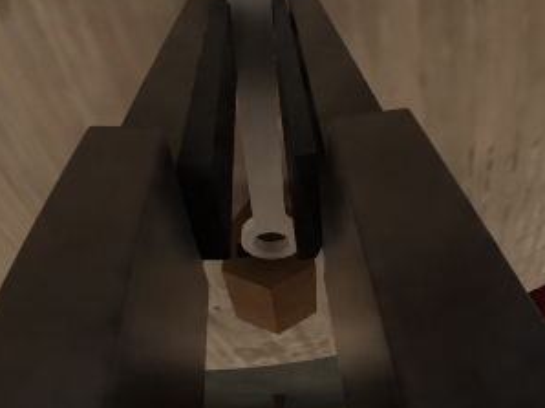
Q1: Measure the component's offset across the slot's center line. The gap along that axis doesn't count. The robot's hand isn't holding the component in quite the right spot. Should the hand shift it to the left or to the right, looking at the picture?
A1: It should shift it to the left.

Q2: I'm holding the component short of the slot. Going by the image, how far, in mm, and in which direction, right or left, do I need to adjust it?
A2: 1.4 mm, left

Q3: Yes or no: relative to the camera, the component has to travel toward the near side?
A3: No

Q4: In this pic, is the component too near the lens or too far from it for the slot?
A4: Too near

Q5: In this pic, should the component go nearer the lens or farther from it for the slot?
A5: Farther
